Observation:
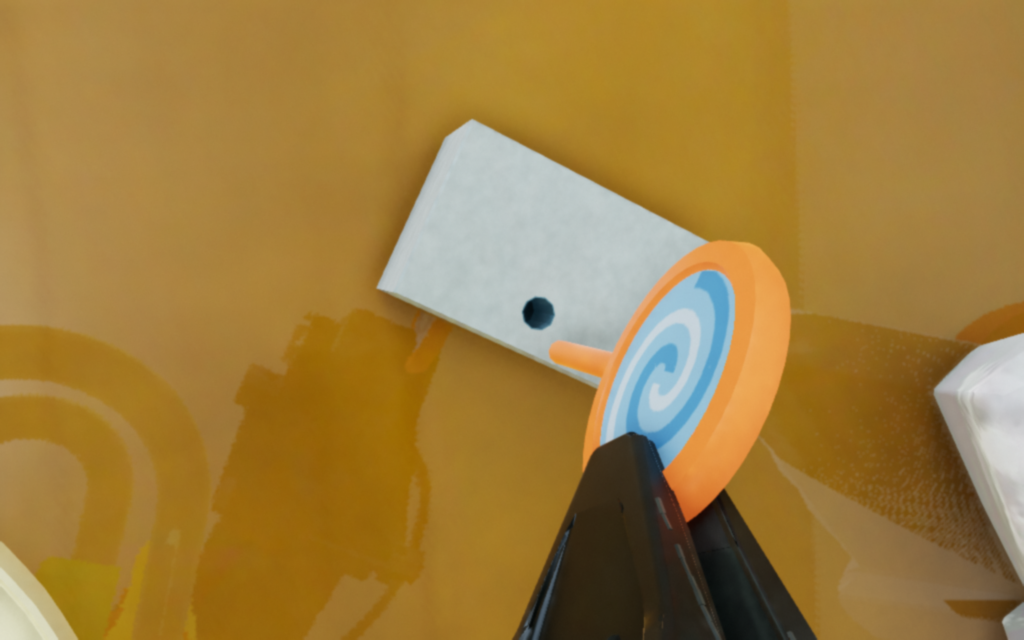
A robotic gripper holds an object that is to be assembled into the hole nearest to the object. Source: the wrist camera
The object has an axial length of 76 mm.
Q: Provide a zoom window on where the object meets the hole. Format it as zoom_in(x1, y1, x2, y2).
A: zoom_in(510, 260, 670, 420)
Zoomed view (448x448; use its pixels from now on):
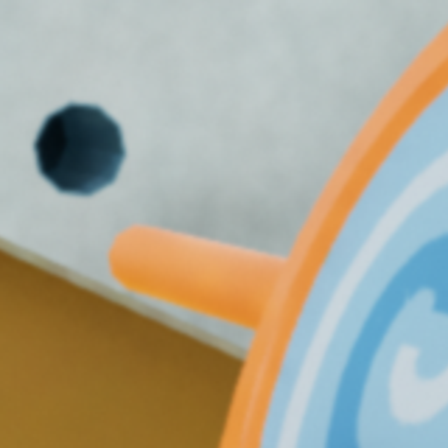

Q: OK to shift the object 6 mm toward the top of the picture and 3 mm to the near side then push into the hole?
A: Yes. It's already straight, so go ahead.
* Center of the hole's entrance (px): (79, 149)
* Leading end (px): (135, 256)
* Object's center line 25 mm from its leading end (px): (260, 291)
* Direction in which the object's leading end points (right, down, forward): [-0.25, -0.05, 0.97]
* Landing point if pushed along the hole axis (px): (94, 244)
